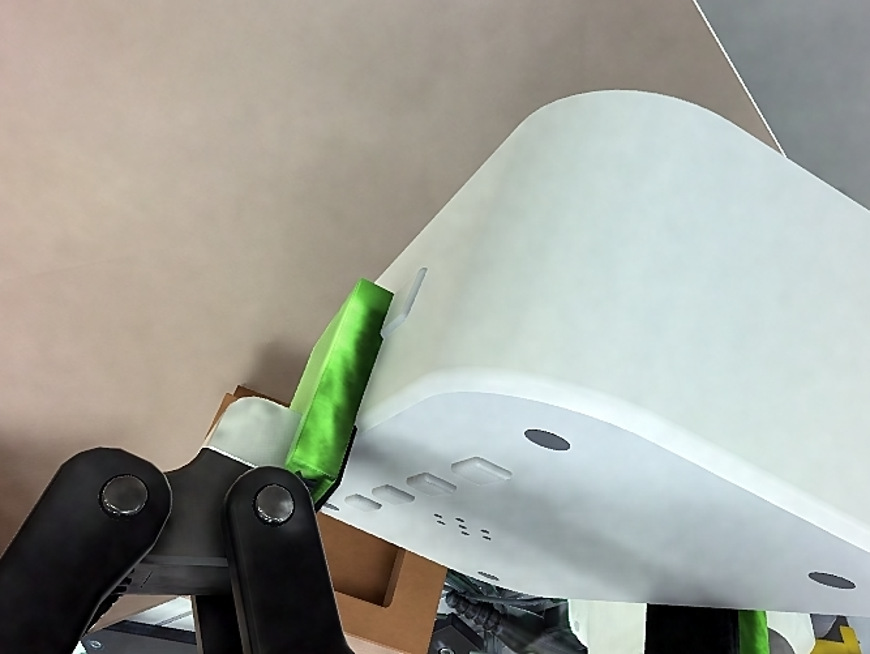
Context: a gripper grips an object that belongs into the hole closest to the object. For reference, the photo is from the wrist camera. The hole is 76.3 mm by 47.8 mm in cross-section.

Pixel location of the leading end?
[421, 461]
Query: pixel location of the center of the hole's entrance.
[318, 518]
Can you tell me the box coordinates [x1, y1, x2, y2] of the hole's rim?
[200, 431, 421, 609]
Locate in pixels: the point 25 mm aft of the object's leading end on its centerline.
[457, 449]
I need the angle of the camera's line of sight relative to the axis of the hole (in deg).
16
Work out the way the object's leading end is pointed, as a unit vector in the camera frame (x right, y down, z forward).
[-0.39, 0.32, 0.86]
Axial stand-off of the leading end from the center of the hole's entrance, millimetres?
119.7 mm
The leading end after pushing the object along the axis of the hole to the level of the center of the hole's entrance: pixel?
[335, 552]
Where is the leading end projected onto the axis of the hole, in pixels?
[394, 413]
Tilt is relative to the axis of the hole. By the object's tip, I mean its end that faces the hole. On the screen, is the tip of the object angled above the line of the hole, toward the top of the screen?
Yes
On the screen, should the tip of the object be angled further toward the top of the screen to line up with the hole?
No
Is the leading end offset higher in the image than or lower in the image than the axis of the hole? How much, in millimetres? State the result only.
12.8 mm lower
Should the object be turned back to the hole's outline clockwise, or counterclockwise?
counterclockwise
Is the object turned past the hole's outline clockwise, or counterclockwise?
clockwise
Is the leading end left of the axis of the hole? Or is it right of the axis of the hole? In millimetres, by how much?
8.0 mm right
